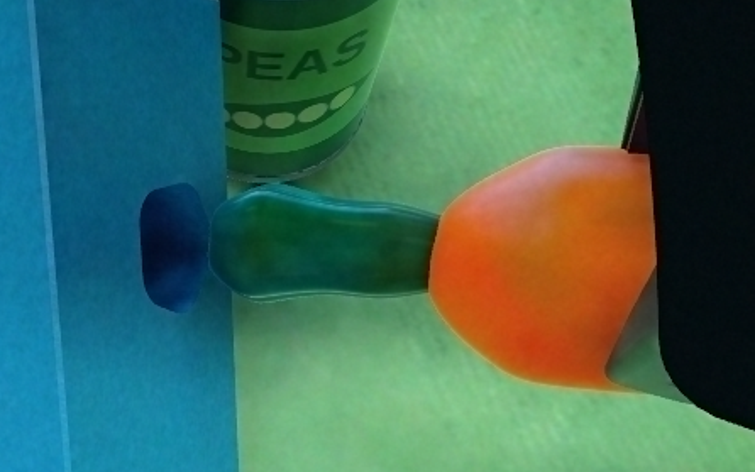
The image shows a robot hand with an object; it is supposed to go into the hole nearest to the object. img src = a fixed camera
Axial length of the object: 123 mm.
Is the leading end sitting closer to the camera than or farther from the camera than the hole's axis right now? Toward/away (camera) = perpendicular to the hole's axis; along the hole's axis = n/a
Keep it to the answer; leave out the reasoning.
farther

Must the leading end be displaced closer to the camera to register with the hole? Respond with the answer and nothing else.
yes

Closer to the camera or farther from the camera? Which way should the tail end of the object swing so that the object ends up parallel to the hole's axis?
closer
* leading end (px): (216, 239)
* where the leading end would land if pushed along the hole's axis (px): (203, 239)
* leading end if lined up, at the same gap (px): (189, 245)
